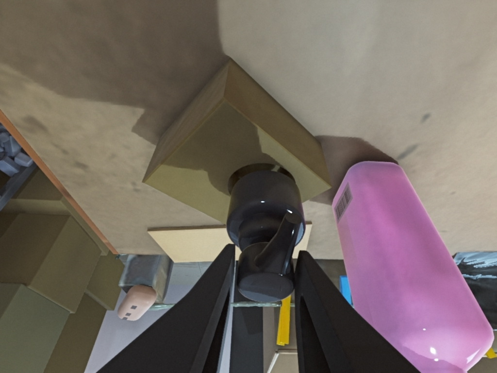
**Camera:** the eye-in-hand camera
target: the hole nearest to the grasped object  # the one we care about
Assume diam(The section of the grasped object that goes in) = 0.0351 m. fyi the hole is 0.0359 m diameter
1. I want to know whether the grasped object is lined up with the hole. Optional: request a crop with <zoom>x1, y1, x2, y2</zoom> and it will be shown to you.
<zoom>190, 110, 390, 310</zoom>
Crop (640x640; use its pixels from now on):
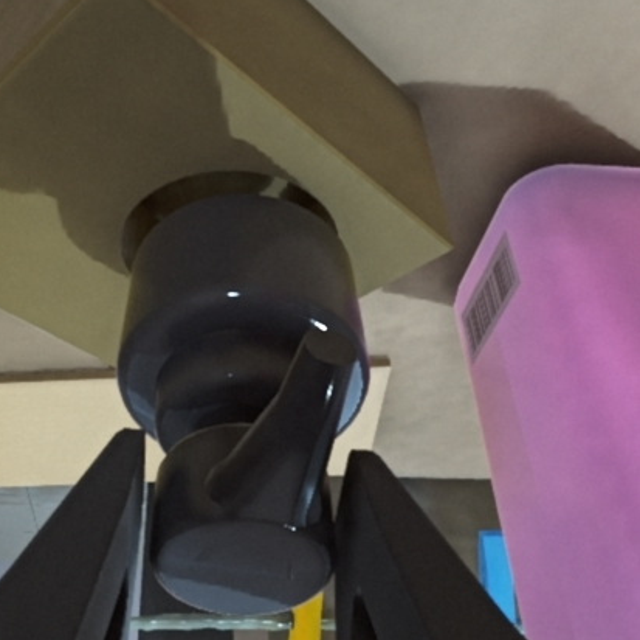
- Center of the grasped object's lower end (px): (241, 286)
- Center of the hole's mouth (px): (228, 249)
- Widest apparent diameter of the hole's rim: 219 px
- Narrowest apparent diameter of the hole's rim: 143 px
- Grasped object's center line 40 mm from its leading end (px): (242, 500)
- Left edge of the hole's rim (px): (120, 251)
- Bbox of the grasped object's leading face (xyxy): [131, 193, 353, 365]
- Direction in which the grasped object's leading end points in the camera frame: [0.05, -0.60, 0.80]
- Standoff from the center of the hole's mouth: 8 mm
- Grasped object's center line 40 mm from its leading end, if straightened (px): (247, 535)
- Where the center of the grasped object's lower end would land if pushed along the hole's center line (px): (240, 249)
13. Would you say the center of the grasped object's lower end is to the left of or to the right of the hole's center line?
Right
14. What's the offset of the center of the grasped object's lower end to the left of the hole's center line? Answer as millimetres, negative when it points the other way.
-2
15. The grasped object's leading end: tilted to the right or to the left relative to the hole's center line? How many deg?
Right, 1 deg
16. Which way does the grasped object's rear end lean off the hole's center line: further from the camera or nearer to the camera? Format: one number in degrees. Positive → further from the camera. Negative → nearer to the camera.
-12
